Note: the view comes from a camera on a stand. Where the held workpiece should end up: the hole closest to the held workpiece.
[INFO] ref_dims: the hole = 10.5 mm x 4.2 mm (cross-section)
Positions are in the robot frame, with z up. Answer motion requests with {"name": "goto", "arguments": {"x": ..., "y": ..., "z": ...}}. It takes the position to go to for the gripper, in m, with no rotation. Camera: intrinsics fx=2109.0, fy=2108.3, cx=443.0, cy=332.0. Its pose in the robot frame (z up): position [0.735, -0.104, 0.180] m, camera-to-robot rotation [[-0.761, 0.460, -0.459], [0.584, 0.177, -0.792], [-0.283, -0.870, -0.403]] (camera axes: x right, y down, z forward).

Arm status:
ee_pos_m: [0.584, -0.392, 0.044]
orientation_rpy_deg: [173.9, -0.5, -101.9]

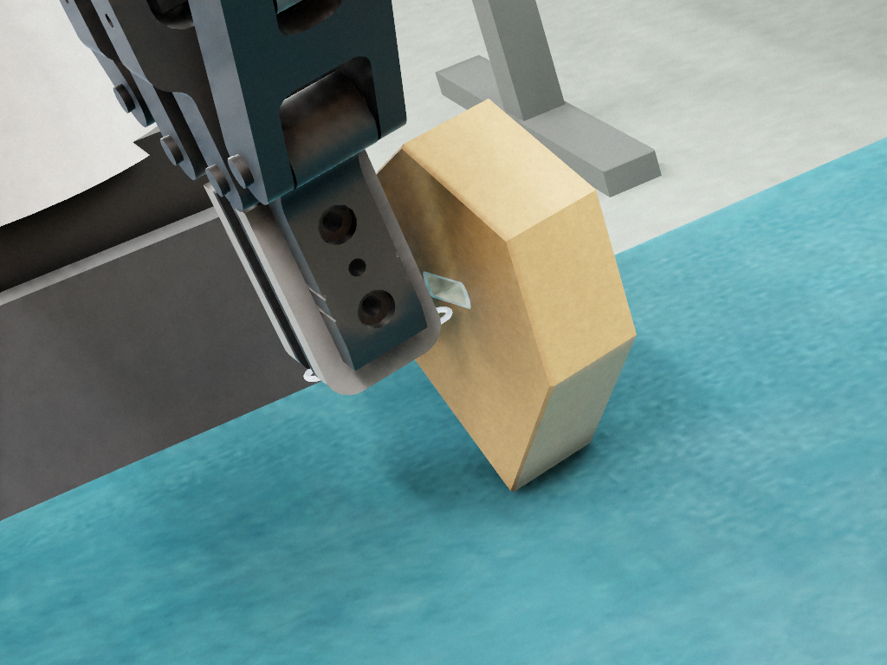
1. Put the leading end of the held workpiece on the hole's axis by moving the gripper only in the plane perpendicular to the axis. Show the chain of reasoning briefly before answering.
Now at [0.584, -0.392, 0.044]
Move by [0.000, -0.001, 0.003]
x: 0.584 + 0.000 = 0.584
y: -0.392 - 0.001 = -0.393
z: 0.044 + 0.003 = 0.047
Final answer: {"name": "goto", "arguments": {"x": 0.584, "y": -0.393, "z": 0.047}}
